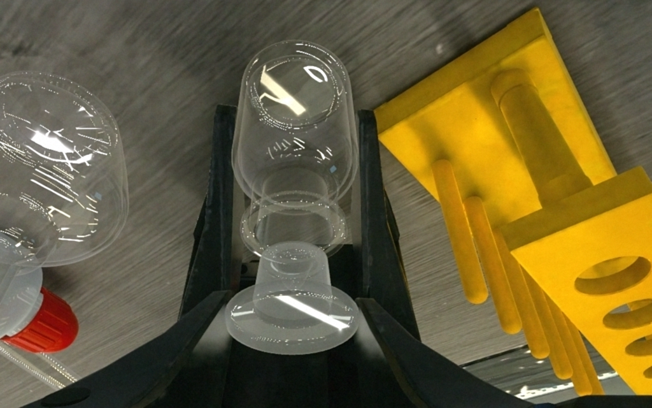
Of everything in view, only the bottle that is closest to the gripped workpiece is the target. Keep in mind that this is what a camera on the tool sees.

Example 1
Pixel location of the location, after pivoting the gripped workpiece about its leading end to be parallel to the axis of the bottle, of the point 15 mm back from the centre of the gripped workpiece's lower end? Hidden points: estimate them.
(293, 303)

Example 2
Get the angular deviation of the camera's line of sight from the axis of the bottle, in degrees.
52.1

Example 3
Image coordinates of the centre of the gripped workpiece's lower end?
(293, 261)

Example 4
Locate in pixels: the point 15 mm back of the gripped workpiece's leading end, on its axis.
(292, 303)

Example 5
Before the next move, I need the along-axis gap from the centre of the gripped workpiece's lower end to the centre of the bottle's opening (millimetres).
3.8

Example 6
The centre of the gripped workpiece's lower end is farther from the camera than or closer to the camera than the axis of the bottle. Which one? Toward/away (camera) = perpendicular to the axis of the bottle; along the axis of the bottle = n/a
farther

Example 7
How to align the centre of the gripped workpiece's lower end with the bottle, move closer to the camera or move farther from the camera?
closer

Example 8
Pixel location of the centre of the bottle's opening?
(294, 235)

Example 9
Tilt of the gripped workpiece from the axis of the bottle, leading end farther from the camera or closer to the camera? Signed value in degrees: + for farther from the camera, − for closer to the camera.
+0.1

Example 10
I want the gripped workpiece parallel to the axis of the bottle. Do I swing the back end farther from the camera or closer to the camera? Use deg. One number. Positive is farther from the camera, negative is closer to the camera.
+0.1

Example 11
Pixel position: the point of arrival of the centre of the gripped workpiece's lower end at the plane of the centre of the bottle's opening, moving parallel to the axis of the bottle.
(294, 251)

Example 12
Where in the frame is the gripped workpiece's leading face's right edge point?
(327, 261)
